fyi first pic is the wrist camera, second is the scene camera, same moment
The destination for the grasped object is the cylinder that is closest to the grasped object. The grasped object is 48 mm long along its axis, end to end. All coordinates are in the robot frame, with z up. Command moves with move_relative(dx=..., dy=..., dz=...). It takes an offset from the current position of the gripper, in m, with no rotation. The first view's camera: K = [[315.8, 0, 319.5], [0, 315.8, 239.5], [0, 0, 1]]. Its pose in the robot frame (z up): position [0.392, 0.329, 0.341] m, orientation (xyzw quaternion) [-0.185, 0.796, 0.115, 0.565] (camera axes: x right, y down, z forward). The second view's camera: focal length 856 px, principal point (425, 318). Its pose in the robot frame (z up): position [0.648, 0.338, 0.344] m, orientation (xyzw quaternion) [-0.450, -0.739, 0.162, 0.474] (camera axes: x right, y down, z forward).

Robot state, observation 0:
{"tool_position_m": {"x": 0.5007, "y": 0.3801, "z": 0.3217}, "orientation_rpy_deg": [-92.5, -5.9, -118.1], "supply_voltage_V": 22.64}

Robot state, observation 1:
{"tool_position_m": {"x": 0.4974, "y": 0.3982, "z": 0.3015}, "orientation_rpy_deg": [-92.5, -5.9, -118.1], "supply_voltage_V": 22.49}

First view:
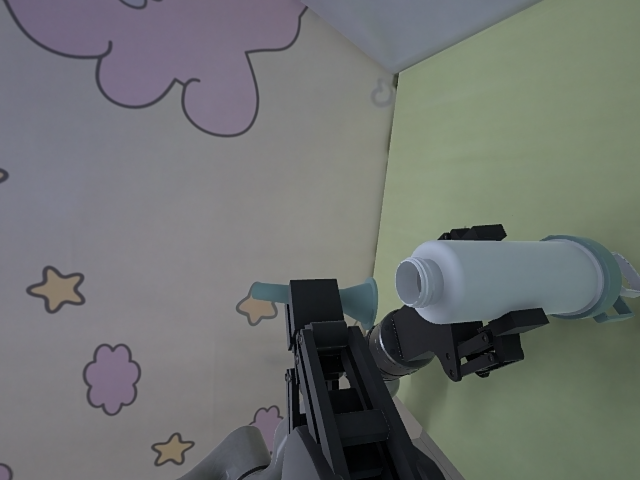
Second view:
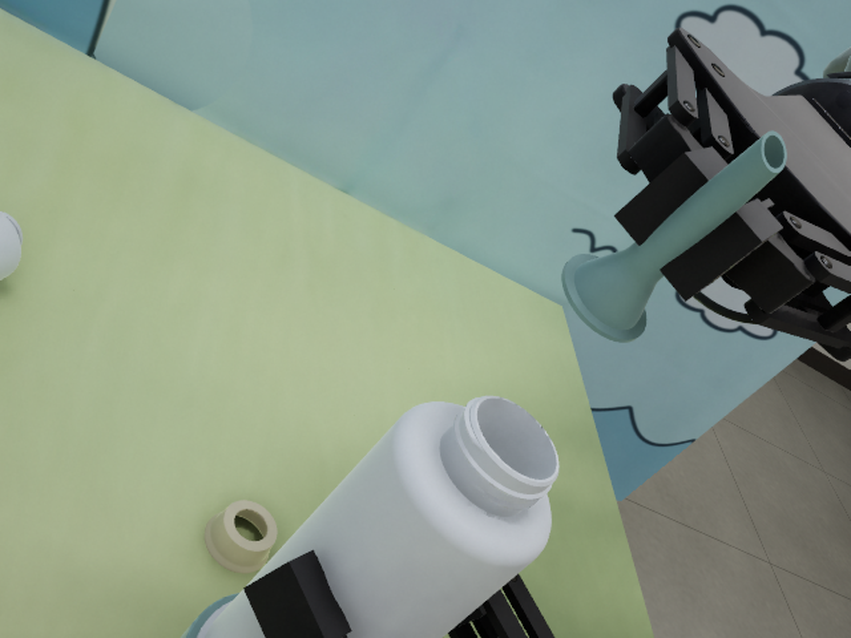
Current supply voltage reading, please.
22.49 V
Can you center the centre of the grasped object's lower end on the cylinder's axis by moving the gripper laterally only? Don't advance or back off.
move_relative(dx=0.0171, dy=0.0013, dz=0.0000)
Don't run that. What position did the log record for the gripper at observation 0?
{"x": 0.5007, "y": 0.3801, "z": 0.3217}
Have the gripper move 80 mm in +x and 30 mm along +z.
move_relative(dx=0.0800, dy=0.0000, dz=0.0300)
